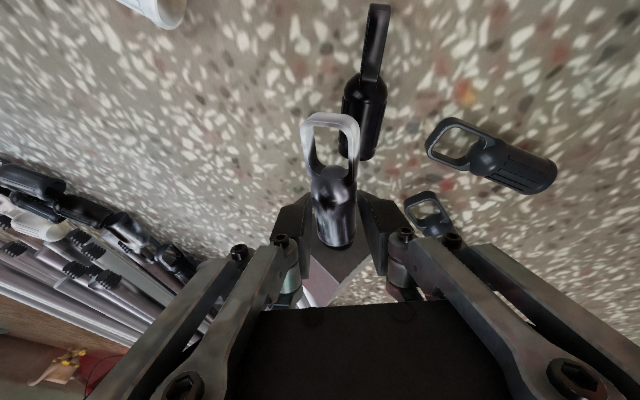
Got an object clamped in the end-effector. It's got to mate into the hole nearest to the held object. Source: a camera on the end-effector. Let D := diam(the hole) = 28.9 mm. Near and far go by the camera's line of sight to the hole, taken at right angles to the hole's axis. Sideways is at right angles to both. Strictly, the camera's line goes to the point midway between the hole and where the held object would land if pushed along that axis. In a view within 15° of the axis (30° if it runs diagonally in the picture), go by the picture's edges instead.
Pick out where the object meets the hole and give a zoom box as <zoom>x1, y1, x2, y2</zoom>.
<zoom>260, 40, 490, 270</zoom>
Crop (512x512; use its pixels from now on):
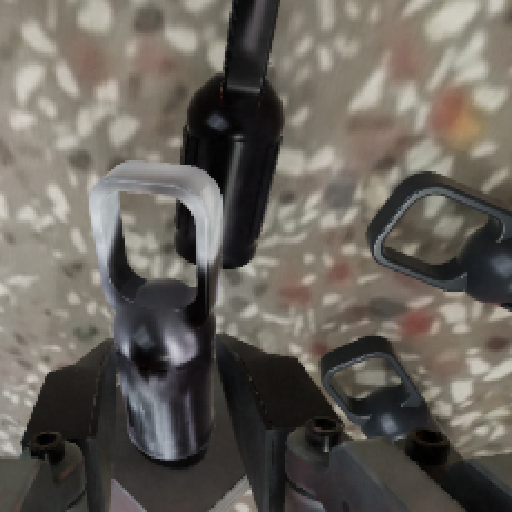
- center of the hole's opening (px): [169, 433]
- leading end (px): [171, 425]
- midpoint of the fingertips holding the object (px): [165, 345]
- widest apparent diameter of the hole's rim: 82 px
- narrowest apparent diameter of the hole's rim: 63 px
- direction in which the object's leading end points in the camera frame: [0.09, 0.74, 0.67]
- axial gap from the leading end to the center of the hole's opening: 14 mm
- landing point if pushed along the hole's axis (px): [160, 449]
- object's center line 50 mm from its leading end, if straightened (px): [224, 302]

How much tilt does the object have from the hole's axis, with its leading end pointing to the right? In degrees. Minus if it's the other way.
17

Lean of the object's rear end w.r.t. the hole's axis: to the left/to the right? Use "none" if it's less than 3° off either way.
left

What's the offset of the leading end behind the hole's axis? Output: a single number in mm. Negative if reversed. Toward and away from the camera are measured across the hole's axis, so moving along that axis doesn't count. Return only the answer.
-8

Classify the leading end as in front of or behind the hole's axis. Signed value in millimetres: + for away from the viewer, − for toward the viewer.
-8
